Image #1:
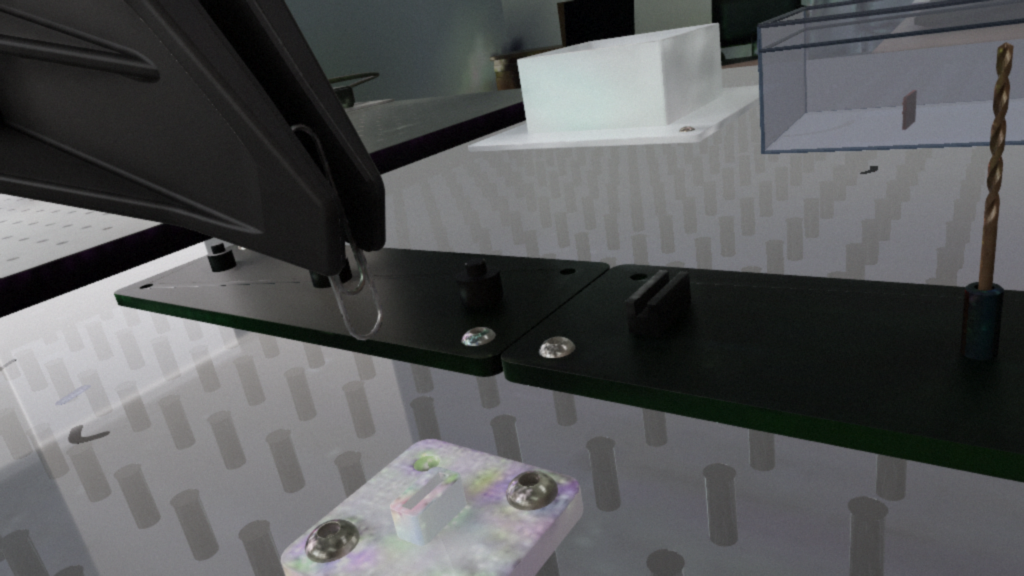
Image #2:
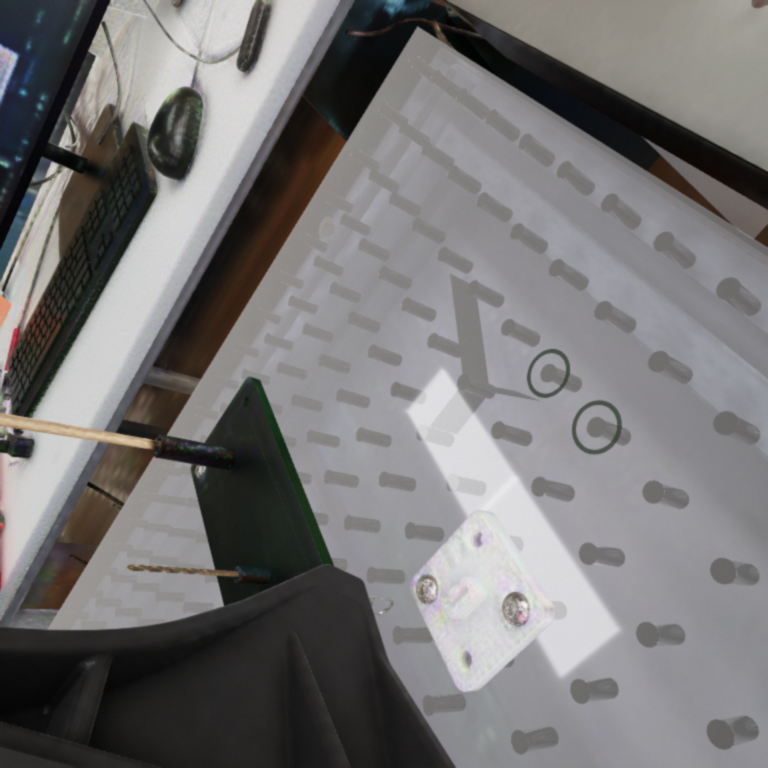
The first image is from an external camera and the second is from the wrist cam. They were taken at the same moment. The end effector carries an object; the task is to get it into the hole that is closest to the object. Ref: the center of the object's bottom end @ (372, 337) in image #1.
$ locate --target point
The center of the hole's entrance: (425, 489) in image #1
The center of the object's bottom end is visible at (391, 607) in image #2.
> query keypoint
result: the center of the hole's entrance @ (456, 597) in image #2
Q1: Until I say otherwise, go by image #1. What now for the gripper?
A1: Tilt the object's back end 5° right, pivoting on its leading end. Shift the object 2.4 mm right and 3.1 mm toward the camera. Then guide it straight in.
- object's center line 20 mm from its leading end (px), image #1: (330, 221)
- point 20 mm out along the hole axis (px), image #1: (400, 388)
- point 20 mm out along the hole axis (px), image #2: (408, 595)
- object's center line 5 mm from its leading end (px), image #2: (378, 606)
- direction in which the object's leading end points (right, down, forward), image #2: [0.68, 0.26, 0.68]
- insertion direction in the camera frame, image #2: [0.74, 0.24, 0.63]
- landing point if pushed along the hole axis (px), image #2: (462, 609)
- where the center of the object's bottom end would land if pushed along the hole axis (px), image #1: (409, 483)
